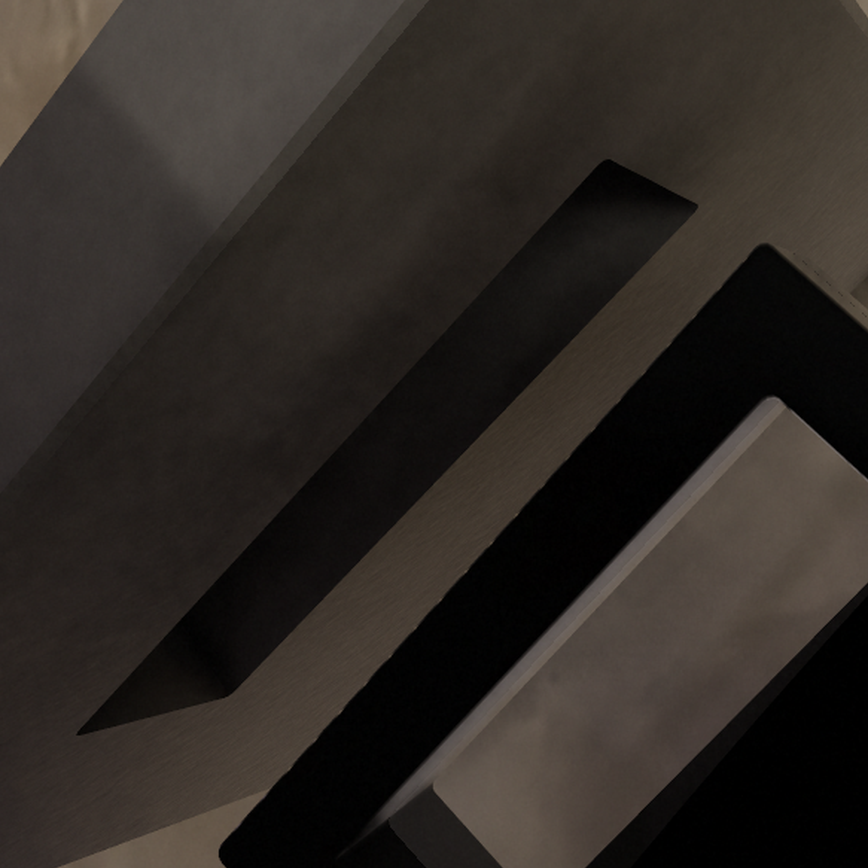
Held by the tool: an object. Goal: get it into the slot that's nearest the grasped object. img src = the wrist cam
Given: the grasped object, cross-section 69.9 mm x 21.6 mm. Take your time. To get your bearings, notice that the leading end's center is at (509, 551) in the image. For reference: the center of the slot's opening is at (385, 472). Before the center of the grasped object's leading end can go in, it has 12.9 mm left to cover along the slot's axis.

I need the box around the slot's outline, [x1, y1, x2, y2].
[72, 157, 700, 737]
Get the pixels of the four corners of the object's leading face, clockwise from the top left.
(762, 236), (803, 252), (328, 776), (209, 854)
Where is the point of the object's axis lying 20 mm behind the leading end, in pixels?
(677, 723)
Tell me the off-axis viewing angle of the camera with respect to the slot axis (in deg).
70°
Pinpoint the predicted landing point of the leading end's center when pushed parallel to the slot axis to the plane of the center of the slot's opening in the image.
(422, 441)
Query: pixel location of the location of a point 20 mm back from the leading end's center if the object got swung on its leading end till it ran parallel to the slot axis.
(658, 739)
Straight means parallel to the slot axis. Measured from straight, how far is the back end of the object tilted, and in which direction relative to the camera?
6°, away from the camera
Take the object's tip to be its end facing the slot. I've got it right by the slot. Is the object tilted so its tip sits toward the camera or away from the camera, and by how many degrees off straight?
Tip toward the camera, 6°
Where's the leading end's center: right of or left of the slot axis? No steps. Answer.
Right
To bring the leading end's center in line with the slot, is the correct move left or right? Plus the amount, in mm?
Left, 4.4 mm
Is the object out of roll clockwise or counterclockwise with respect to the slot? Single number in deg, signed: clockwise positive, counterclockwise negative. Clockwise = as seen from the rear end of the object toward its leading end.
1
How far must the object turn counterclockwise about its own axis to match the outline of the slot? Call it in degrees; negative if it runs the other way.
1
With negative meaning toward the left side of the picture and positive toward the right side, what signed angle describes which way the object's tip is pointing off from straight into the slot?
-6°
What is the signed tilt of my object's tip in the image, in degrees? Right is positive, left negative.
-6°
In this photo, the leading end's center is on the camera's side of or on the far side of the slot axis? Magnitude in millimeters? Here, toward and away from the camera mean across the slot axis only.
Camera's side, 0.4 mm
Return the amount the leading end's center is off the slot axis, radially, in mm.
4.4 mm
